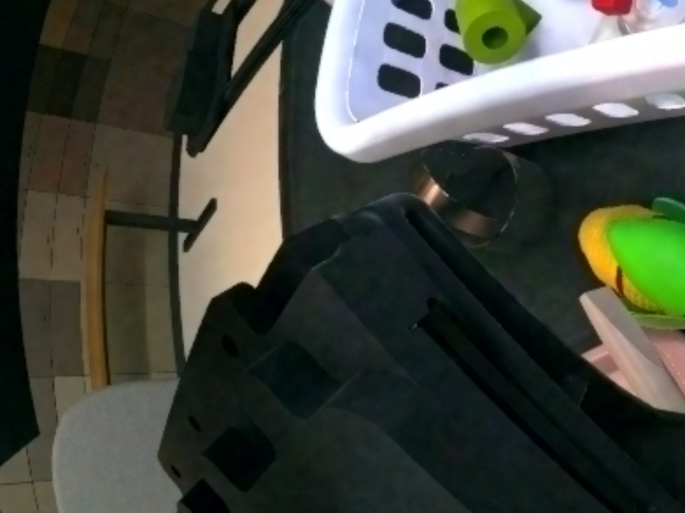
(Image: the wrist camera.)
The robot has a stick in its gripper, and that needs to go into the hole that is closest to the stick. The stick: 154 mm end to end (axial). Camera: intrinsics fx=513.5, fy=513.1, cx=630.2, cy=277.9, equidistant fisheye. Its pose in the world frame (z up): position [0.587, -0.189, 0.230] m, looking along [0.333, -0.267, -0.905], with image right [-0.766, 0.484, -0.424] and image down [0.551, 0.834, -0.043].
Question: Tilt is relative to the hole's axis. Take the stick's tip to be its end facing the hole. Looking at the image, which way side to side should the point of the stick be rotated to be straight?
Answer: Right

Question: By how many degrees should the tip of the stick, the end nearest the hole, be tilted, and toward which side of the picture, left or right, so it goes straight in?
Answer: 10° to the right

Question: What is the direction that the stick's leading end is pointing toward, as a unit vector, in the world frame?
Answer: [0.01, -0.99, 0.10]

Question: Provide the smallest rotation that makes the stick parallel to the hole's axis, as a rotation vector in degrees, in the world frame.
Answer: [21, 0, -1]

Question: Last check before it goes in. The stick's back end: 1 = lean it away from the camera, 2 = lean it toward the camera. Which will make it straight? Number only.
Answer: 2

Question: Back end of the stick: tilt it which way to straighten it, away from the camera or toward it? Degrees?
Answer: Toward the camera, 18°

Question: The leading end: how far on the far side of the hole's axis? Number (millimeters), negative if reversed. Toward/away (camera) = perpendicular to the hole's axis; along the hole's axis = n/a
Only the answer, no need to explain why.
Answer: +2
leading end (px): [593, 291]
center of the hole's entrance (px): [495, 37]
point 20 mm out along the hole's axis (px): [502, 57]
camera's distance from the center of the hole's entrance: 27.2 cm
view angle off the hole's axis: 30°
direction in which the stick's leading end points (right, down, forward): [-0.54, -0.83, 0.18]
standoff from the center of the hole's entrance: 157 mm
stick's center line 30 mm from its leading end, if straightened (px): [628, 375]
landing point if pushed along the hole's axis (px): [496, 40]
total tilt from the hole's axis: 21°
